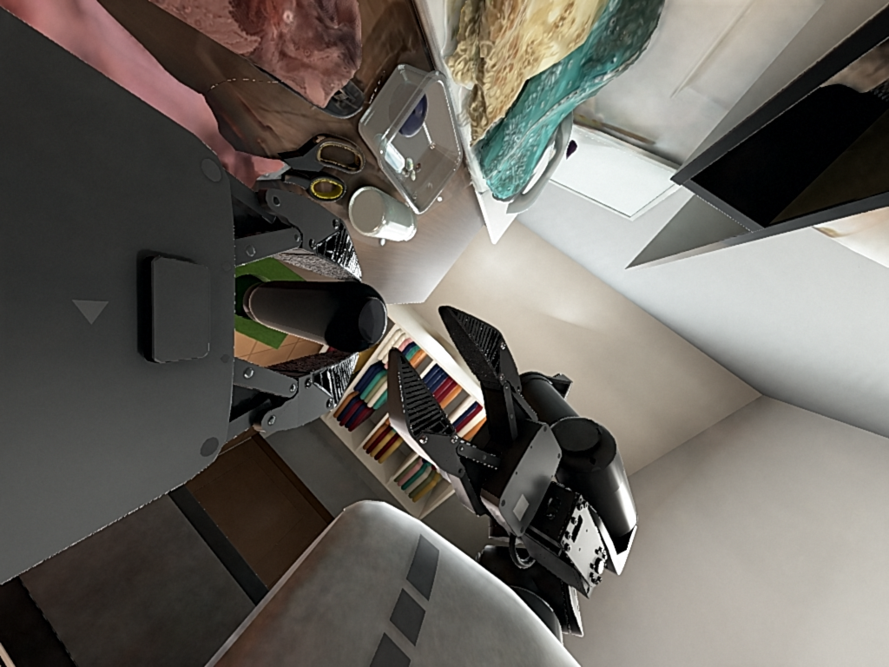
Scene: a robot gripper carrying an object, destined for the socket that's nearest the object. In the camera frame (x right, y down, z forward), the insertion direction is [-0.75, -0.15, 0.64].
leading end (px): [266, 302]
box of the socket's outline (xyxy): [225, 274, 280, 320]
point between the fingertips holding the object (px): [355, 315]
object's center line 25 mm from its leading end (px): [281, 305]
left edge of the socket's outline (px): [225, 299]
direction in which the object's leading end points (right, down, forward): [-0.87, -0.15, 0.48]
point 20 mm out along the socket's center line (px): [261, 298]
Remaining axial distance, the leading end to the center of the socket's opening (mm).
Hard to tell when looking along the axis: probably 8 to 40 mm. A look from the side would help.
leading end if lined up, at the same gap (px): [262, 299]
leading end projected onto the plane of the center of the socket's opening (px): [258, 300]
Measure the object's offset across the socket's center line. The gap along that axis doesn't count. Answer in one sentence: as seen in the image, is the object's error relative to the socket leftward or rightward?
Its error is rightward.
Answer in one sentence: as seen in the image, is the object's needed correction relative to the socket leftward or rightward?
Its needed correction is leftward.
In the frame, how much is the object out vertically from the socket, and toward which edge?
3.5 mm, toward the bottom edge
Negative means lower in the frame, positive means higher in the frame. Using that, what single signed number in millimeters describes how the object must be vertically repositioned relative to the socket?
+3.5 mm
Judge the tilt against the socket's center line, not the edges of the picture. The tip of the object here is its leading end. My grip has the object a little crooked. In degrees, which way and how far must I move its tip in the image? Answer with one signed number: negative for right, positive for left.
-11°
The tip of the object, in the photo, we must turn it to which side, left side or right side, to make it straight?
right
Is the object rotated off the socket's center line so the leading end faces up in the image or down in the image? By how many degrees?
2 degrees up
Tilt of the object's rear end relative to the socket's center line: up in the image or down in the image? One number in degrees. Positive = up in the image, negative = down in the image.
-2
